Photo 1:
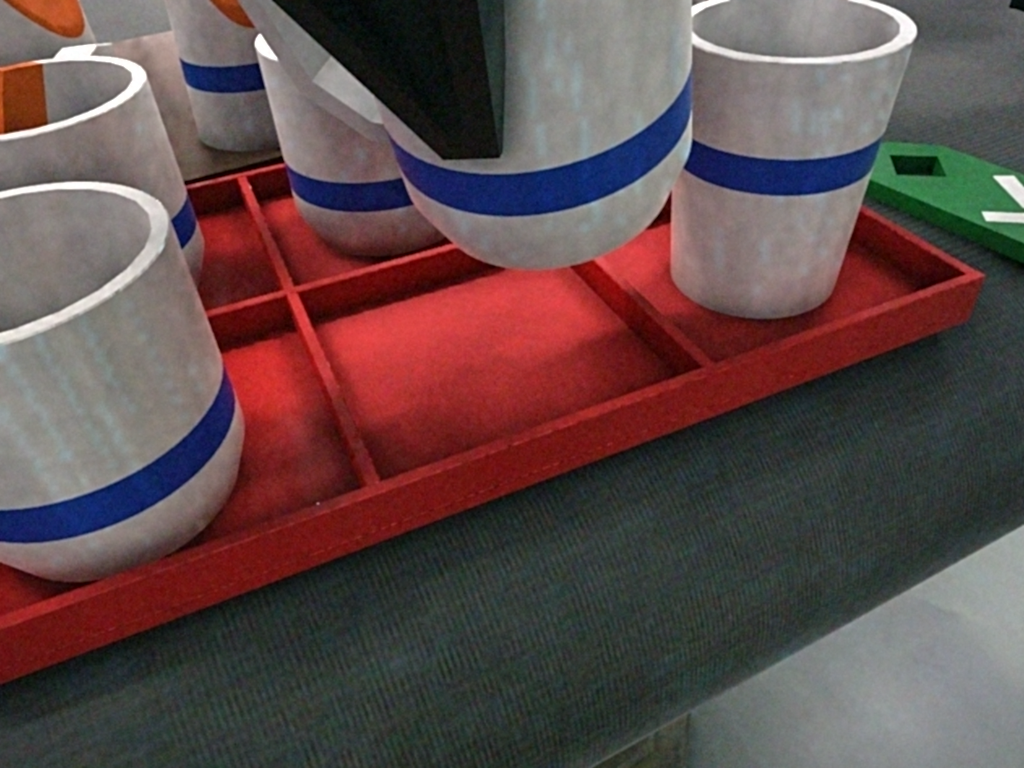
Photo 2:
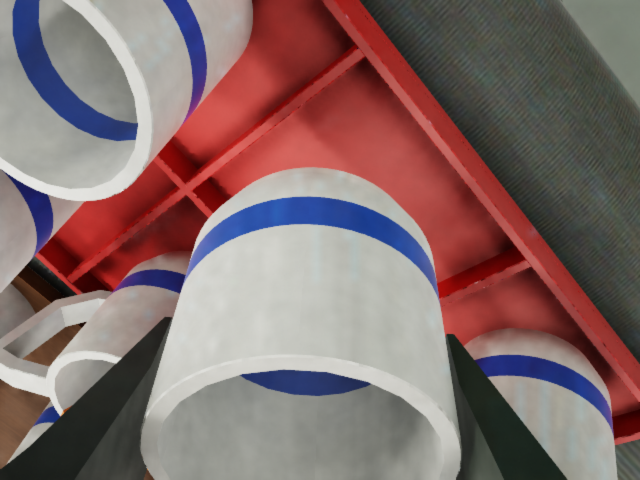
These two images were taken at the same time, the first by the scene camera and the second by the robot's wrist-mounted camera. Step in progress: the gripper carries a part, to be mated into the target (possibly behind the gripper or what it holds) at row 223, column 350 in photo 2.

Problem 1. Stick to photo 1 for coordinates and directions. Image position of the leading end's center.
(551, 184)
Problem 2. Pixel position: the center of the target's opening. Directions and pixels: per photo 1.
(483, 326)
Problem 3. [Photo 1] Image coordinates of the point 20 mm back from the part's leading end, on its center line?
(536, 99)
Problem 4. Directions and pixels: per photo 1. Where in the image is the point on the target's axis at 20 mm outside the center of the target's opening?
(476, 255)
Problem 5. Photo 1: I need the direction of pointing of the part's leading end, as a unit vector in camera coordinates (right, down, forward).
[0.18, 0.59, 0.79]
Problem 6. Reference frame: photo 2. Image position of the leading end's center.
(314, 250)
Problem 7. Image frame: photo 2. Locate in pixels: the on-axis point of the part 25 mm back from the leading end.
(309, 325)
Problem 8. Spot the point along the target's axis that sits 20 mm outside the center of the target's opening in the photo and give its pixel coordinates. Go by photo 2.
(332, 261)
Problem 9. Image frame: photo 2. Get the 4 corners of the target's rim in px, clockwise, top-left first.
(190, 190), (365, 55), (527, 260), (338, 345)
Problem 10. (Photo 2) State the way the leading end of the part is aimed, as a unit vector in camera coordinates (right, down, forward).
[0.04, -0.63, 0.78]
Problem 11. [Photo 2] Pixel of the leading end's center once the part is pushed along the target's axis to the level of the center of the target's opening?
(353, 172)
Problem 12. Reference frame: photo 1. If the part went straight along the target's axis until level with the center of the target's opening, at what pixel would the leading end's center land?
(555, 338)
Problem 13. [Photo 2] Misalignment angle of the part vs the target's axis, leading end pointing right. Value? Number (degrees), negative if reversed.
-14.4
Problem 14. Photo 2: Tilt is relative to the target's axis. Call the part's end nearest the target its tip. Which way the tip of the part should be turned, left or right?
It should be turned to the right.
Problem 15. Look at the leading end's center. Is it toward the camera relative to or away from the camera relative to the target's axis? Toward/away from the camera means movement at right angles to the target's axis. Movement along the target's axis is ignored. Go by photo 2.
Toward
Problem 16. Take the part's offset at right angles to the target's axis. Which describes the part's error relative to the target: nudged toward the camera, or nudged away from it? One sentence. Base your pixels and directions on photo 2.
It's nudged toward the camera.
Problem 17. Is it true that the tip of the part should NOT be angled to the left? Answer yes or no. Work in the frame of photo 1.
no
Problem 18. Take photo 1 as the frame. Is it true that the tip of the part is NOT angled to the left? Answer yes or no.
yes
